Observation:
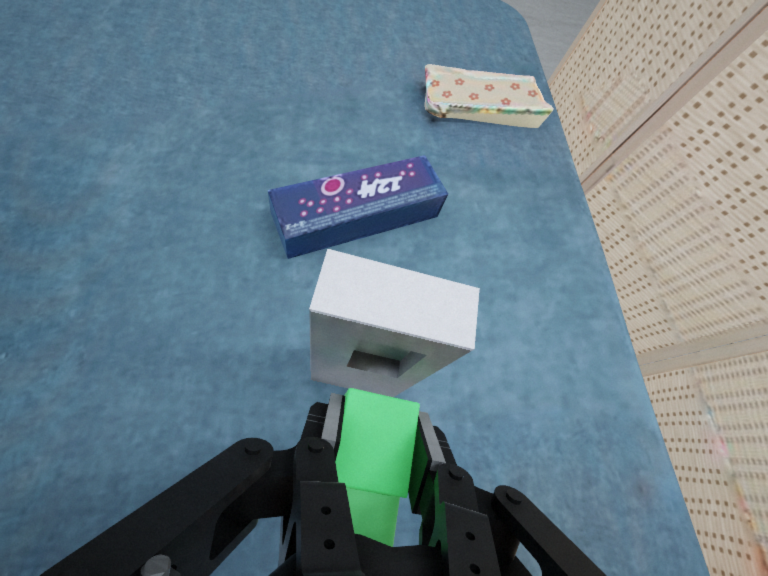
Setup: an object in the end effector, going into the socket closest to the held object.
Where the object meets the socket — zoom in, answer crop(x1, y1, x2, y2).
crop(260, 270, 530, 540)
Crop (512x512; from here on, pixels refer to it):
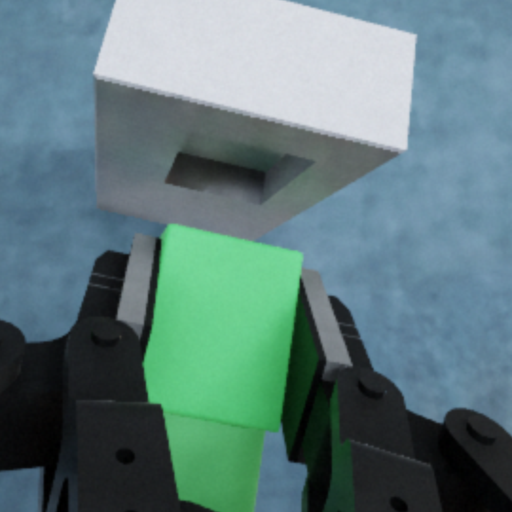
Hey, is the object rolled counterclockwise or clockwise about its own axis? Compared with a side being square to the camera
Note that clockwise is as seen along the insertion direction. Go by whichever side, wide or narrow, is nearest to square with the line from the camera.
Clockwise
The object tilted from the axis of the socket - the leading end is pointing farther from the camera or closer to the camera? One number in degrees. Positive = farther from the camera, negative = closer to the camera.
0
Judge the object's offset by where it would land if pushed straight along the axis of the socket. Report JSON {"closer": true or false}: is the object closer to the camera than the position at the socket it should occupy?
{"closer": true}
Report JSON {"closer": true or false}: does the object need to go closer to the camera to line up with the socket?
{"closer": false}
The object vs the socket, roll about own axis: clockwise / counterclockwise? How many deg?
0 deg
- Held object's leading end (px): (214, 252)
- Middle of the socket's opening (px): (229, 173)
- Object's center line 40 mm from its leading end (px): (181, 424)
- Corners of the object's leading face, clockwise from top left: (167, 220), (304, 251), (247, 275), (147, 252)
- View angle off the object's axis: 82 deg
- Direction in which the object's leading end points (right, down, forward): [0.18, -0.88, 0.43]
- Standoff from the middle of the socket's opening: 22 mm
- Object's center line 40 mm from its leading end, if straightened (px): (180, 424)
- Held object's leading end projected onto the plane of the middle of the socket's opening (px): (230, 169)
